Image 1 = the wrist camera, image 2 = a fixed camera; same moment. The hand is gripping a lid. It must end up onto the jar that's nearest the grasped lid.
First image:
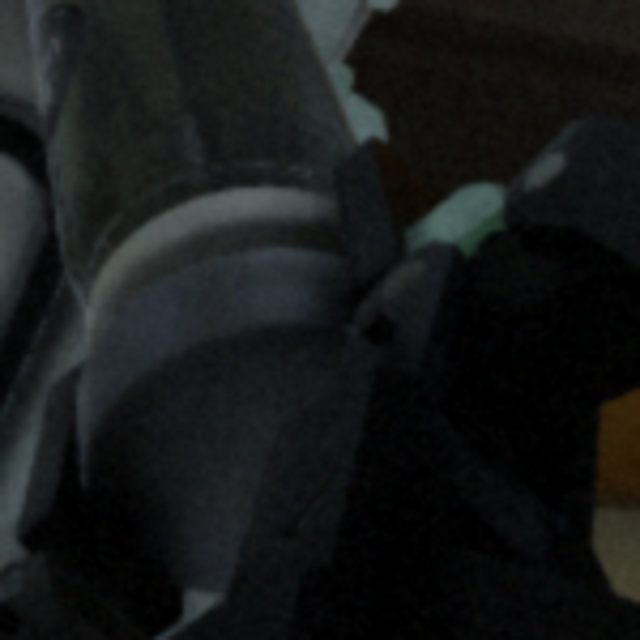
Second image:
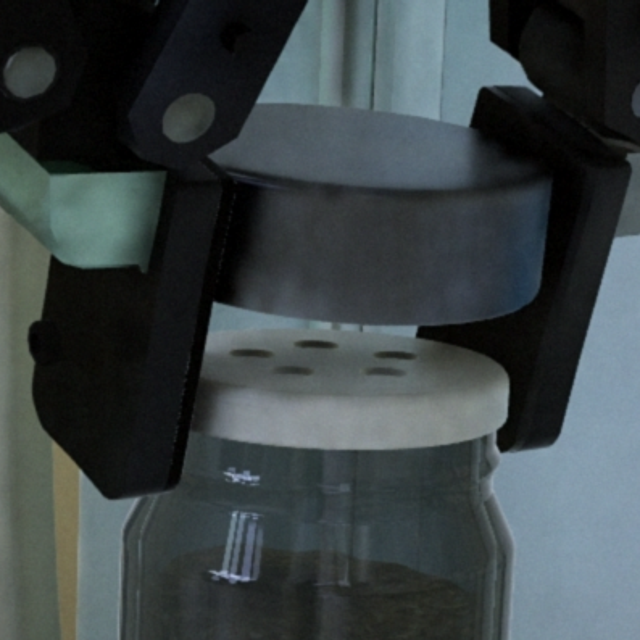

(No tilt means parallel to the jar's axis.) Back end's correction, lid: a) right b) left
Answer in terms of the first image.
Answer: a
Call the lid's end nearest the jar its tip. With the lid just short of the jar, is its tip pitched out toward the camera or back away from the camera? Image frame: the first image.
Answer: Back away from the camera
